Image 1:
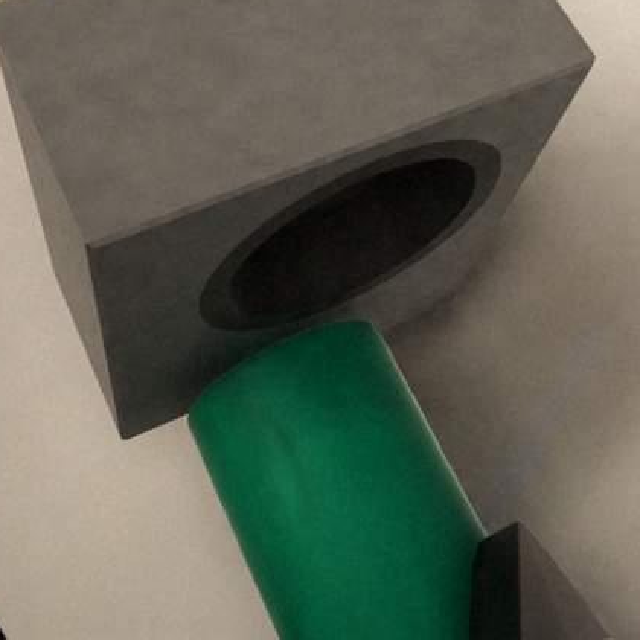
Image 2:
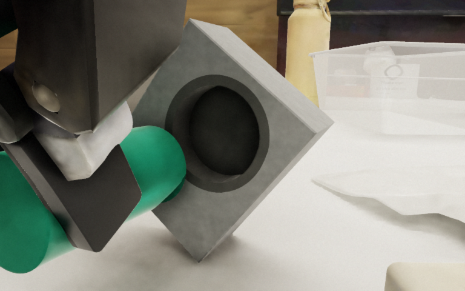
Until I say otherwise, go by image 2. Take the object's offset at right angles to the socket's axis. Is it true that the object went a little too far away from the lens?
Yes

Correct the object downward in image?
No
